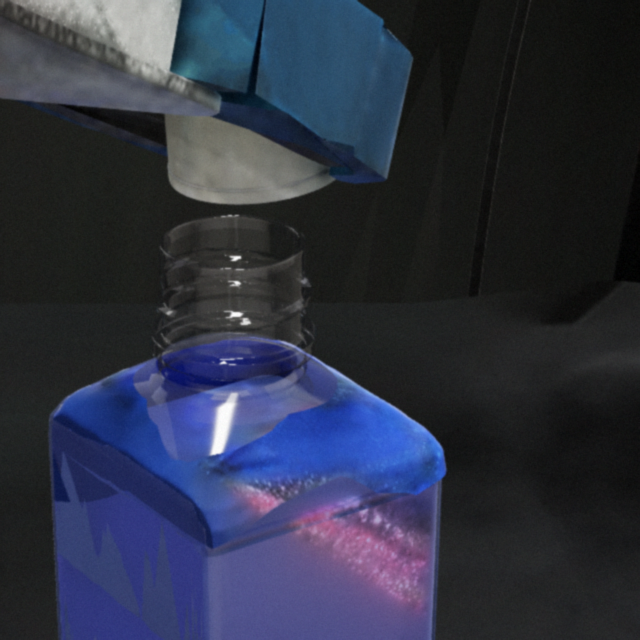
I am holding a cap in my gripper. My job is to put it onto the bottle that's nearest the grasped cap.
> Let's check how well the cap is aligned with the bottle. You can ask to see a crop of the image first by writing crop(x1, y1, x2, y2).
crop(60, 50, 430, 420)
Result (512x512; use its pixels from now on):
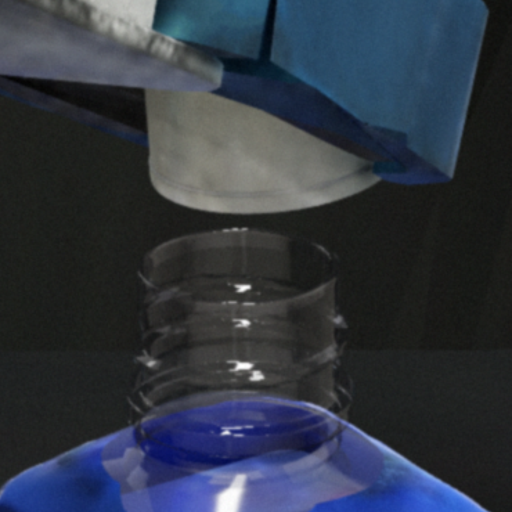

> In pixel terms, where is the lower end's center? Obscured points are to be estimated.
(274, 164)

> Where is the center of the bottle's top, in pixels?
(238, 263)

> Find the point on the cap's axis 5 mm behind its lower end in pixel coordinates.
(271, 136)

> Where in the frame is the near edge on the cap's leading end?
(275, 213)

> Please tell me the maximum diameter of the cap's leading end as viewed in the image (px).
248 px

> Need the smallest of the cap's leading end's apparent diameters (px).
92 px

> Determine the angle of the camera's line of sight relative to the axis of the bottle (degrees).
67°

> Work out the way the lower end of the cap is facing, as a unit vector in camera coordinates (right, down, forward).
[0.09, 0.90, 0.44]

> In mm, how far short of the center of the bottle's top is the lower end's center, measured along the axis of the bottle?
16 mm

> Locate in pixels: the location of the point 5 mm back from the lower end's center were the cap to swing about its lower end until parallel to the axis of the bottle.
(274, 136)

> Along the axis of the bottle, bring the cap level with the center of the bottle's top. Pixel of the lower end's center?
(274, 253)

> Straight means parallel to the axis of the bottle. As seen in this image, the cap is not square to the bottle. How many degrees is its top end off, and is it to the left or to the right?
5 degrees, to the left

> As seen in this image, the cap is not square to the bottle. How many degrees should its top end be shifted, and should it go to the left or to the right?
5 degrees, to the right

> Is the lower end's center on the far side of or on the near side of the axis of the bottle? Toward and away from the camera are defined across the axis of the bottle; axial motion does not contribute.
far side

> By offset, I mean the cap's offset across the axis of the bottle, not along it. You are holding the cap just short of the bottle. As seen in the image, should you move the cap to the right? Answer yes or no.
No

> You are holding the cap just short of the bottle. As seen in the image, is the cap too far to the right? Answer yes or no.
Yes

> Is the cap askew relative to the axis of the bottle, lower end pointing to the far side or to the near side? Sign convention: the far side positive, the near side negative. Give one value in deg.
1

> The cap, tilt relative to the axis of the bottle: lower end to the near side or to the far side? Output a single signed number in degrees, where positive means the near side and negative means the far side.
-1
